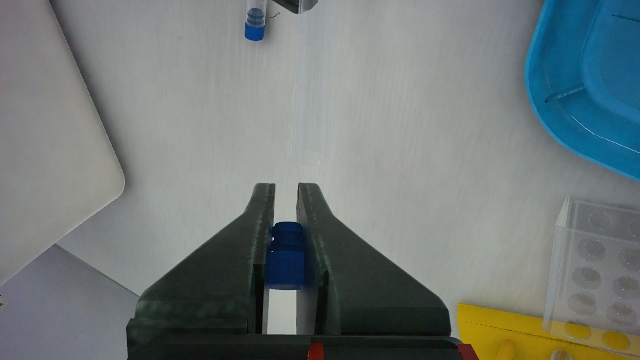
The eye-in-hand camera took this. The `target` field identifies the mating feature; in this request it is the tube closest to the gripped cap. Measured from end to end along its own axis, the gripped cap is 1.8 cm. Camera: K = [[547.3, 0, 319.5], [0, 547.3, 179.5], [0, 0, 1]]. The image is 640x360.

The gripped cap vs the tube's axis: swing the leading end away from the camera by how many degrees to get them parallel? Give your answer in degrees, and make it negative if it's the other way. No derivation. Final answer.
2
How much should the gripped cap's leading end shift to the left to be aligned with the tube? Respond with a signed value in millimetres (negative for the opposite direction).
-6
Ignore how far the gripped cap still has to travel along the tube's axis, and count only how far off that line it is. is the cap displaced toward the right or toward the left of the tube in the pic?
toward the left
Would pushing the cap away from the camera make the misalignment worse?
Yes
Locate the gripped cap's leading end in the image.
(288, 224)
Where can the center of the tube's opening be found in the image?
(310, 158)
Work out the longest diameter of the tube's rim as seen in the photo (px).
35 px
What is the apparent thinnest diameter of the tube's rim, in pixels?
14 px
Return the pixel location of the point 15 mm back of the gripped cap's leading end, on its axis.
(287, 276)
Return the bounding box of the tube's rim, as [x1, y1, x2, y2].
[293, 151, 328, 165]
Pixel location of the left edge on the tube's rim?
(293, 157)
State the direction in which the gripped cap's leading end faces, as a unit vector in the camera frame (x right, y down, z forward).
[0.00, -0.94, 0.34]
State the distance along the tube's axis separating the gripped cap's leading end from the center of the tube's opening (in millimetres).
20 mm
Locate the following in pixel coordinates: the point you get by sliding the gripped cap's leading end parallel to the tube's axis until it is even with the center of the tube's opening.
(291, 161)
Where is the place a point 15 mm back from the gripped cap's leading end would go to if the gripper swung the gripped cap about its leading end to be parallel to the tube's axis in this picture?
(285, 276)
